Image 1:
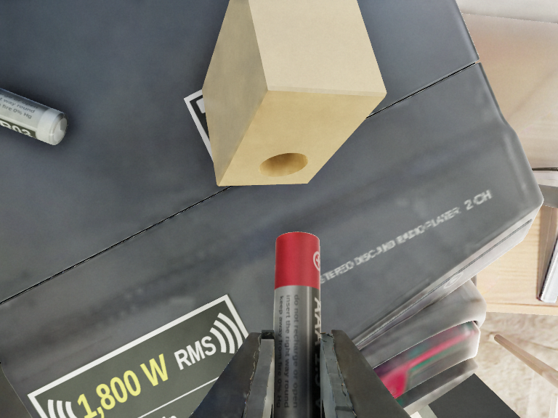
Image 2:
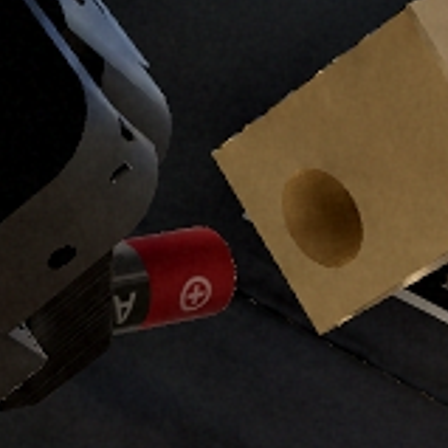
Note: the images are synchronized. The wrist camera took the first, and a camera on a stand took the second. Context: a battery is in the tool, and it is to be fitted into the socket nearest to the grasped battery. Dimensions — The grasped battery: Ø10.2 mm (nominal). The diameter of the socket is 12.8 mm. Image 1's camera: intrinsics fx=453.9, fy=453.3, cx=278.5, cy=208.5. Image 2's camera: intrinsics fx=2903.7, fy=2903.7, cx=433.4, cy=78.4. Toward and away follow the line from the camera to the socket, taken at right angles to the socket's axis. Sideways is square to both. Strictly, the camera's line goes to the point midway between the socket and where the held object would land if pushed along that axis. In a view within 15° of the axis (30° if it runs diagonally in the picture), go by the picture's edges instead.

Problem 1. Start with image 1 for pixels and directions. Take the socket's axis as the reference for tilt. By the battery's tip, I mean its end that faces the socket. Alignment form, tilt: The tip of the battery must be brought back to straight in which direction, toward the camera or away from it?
The tip must be brought back 6° toward the camera.
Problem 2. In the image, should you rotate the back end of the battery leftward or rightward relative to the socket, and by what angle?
Rightward, 12°
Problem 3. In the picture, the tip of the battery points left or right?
right
